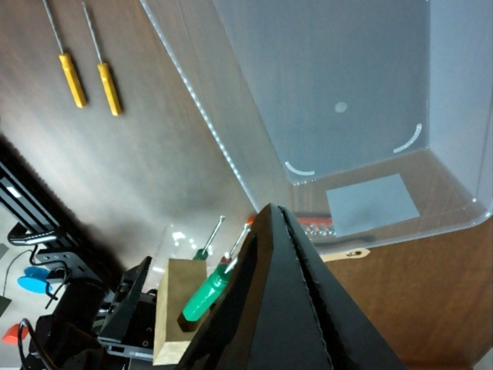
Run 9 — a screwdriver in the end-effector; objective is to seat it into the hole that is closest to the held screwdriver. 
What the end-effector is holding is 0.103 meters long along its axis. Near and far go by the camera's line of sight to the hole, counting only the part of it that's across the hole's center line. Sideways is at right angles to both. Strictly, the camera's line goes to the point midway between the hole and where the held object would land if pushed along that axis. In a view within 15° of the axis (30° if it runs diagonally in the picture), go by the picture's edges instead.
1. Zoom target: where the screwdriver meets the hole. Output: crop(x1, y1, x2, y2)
crop(120, 270, 220, 370)
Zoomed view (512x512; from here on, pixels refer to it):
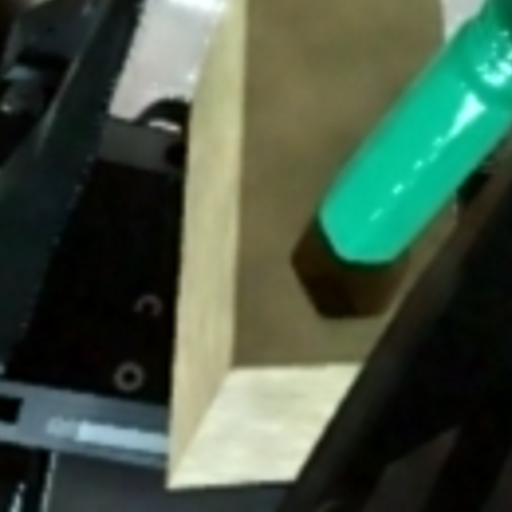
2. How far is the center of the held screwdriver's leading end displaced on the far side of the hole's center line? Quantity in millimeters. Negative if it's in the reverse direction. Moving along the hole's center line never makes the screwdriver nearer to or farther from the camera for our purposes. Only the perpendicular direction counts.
-2
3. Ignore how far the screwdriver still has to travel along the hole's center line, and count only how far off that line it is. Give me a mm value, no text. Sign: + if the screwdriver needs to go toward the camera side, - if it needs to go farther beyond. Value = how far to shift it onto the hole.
-2
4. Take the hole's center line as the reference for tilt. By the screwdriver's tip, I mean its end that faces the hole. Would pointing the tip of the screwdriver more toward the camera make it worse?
Yes
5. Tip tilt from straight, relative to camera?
4° toward the camera.
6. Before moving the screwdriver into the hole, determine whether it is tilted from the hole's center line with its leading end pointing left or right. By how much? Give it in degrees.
5° left
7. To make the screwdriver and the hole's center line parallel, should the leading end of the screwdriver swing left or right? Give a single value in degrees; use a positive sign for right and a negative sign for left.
+5
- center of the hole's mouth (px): (351,257)
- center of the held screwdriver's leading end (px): (360,222)
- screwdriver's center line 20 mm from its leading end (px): (422,149)
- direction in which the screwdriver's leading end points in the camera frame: [-0.46, 0.67, 0.58]
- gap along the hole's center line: 14 mm
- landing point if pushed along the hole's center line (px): (333,267)
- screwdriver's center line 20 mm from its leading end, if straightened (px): (402,152)
